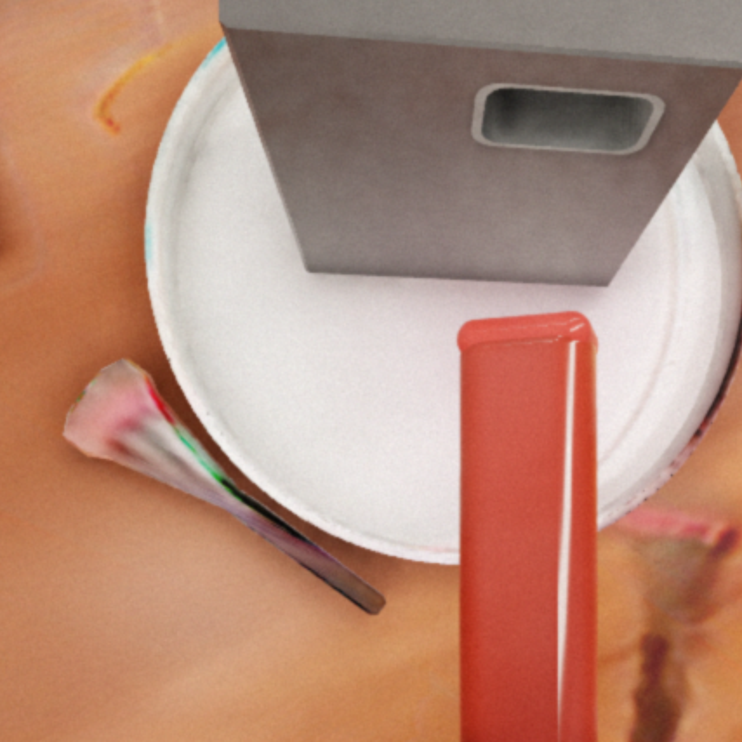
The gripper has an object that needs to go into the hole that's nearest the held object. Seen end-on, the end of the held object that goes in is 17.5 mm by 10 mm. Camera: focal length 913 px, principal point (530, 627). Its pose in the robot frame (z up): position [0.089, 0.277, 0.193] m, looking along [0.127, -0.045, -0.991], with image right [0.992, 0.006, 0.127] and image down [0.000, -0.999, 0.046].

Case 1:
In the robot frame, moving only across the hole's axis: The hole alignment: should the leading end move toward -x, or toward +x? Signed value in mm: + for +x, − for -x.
+5.5

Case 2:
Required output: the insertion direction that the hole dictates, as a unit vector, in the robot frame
[0.00, 1.00, 0.00]

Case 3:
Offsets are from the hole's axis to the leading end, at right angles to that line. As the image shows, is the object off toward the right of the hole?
No

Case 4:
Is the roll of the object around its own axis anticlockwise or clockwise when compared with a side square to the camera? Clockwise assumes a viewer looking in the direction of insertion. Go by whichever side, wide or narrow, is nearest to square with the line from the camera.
anticlockwise

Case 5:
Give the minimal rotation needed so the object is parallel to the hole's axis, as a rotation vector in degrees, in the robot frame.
[4, 0, 0]

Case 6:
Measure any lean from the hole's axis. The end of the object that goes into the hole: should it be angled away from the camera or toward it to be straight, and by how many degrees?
Toward the camera, 4°

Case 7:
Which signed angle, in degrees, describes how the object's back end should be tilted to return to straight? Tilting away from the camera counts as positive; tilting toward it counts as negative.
+4°

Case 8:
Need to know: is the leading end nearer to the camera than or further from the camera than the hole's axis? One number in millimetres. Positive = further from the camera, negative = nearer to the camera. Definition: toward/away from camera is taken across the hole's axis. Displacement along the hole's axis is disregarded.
-5.8

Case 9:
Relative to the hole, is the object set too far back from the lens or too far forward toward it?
Too far forward toward the lens, 5.8 mm.

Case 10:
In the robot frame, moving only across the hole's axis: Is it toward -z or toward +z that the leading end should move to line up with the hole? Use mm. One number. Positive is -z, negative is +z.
+5.1

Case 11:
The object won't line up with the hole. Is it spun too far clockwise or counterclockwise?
It's spun 21° too far counterclockwise.

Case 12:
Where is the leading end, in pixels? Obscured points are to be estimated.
(528, 323)

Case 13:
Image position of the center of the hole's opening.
(565, 121)

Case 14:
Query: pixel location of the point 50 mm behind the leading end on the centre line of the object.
(528, 711)

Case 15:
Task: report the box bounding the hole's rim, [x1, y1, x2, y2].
[479, 85, 659, 152]

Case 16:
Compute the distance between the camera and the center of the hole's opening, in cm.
14.0 cm

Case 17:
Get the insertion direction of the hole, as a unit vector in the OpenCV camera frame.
[0.01, -1.00, -0.05]

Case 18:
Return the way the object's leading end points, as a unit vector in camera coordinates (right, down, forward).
[0.00, -1.00, 0.02]

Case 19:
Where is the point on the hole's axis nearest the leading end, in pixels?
(563, 336)

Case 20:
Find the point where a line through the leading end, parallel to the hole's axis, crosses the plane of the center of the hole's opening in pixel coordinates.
(529, 98)
